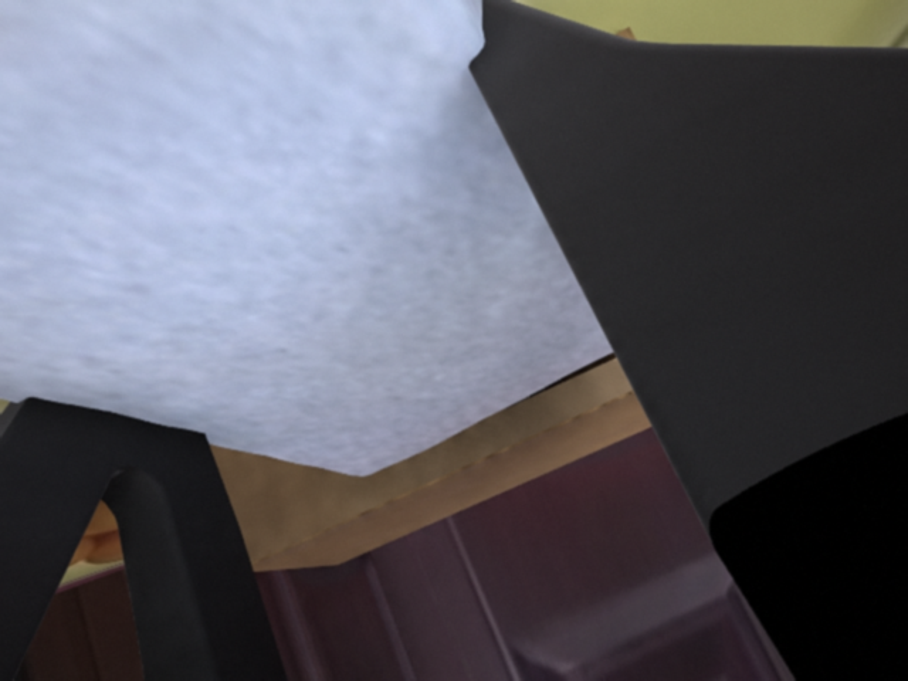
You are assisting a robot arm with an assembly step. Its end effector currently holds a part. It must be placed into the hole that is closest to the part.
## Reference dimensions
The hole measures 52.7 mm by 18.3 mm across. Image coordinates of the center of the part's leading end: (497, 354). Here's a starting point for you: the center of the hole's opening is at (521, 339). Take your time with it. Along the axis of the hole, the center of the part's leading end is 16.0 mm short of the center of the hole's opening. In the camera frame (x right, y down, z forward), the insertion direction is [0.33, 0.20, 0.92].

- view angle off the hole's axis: 19 deg
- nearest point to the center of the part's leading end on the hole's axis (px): (492, 316)
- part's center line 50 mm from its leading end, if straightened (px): (333, 245)
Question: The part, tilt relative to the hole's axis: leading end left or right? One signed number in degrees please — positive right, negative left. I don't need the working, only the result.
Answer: 6
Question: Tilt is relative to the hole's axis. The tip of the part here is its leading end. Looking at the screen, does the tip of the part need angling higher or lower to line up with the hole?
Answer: Higher
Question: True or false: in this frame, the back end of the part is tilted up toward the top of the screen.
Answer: True
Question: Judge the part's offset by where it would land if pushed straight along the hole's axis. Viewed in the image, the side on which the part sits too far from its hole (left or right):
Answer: Right
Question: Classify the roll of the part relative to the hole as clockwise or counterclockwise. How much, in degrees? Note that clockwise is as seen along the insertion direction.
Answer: 0 deg
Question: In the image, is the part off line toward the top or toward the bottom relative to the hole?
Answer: Toward the bottom
